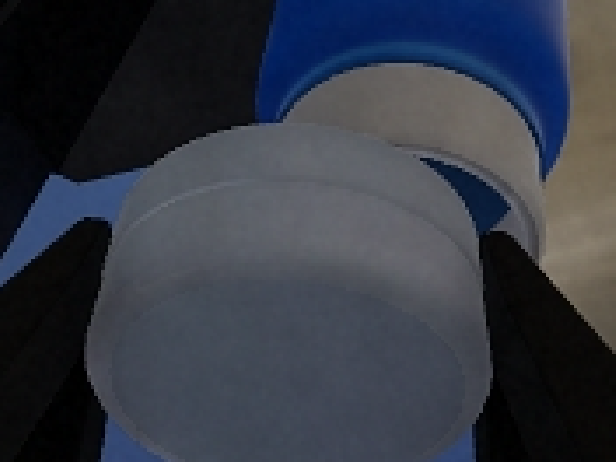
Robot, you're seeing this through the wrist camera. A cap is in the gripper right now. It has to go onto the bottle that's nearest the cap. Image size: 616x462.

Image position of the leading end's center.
[296, 259]
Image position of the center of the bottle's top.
[396, 251]
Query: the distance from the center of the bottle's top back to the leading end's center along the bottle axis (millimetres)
5.3 mm
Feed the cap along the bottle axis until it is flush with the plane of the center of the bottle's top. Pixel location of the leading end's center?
[303, 228]
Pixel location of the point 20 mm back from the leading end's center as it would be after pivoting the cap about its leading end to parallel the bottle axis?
[264, 393]
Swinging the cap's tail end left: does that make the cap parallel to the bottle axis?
yes
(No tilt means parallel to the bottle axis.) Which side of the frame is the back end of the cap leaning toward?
Right
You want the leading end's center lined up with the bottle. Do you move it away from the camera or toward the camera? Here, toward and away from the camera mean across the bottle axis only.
away
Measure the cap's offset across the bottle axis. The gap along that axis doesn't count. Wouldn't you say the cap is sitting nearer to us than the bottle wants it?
Yes
